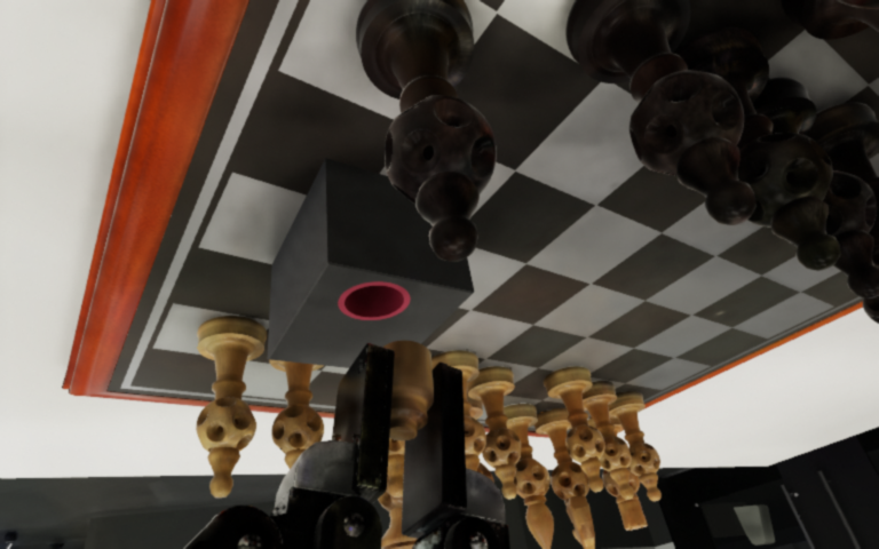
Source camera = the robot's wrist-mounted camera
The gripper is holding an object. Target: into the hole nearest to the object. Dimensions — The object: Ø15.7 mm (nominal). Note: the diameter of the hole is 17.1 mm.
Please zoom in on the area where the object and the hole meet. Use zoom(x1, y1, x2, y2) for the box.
zoom(260, 200, 530, 470)
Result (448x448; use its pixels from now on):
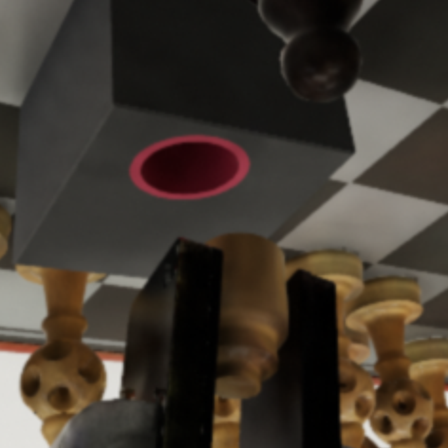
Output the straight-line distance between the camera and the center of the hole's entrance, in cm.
15.6 cm
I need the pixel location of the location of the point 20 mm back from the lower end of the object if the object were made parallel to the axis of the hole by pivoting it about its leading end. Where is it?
(253, 374)
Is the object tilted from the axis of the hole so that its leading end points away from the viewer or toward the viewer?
Away
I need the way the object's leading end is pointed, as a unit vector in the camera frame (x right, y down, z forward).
[-0.01, -0.73, 0.68]
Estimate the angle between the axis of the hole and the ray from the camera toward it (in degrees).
58°
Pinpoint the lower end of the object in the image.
(240, 256)
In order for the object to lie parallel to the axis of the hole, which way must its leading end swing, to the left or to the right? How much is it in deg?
Left, 8°
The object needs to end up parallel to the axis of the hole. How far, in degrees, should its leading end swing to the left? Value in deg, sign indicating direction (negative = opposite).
+8
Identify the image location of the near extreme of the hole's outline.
(186, 142)
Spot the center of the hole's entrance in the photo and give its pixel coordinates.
(190, 169)
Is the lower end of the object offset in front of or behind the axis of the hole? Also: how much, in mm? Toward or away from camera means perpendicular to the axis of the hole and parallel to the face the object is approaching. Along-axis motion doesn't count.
Behind, 0.3 mm
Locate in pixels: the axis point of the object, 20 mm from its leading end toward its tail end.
(236, 367)
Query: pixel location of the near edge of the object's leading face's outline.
(240, 230)
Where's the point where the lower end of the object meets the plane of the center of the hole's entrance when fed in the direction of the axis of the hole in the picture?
(231, 166)
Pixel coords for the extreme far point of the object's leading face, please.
(241, 280)
